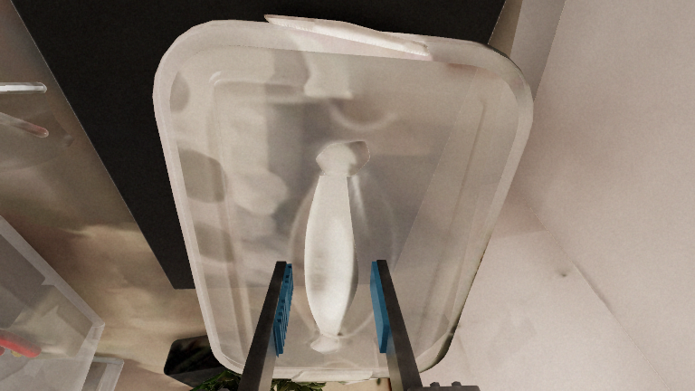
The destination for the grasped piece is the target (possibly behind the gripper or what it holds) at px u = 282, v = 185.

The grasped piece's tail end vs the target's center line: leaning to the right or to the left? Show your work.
Leading end at (338, 254)
10 mm back along its center line: (339, 264)
If it were straight, that would be at (340, 267)
The difference has a component of 1.1 px to the left
At about 1.59 px/mm, that's 1.1 / 1.59 = 0.7 mm
Its tail end leans asin(0.7 / 10) = 4° that way, so its leading end points to the right
Answer: Left

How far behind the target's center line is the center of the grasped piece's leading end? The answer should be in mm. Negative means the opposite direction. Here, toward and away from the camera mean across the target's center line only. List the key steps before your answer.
Leading end at (338, 254), target at (282, 185)
Gap along the axis ≈ 37.5 mm
Pushed straight on, it lands at (335, 212)
Its miss has a component of 26.9 px away from the viewer
Scale that way ≈ 1.01 px/mm
Offset = 26.9 / 1.01 = 26.6 mm
Answer: 26.6

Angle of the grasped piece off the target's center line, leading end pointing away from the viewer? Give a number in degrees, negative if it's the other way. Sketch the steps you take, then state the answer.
If it were straight, the grasped piece would be seen about 55° from end-on
It's seen about 40° from end-on
Its tail end leans 55 - 40 = 15° toward the viewer, so its leading end points away from the viewer
Answer: 15

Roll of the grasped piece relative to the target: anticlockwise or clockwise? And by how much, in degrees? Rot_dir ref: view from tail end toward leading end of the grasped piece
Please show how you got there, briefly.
Across its leading end, its midline runs from (190, 250) to (477, 257)
Matched to the target, that would run from (189, 246) to (475, 260)
So it's rolled about 2° anticlockwise
Answer: Anticlockwise, 2°

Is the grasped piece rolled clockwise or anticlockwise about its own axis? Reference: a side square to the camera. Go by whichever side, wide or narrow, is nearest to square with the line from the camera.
Clockwise

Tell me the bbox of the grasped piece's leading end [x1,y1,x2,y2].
[133, 11, 554, 369]

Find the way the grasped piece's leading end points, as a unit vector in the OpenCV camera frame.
[-0.04, -0.48, 0.88]
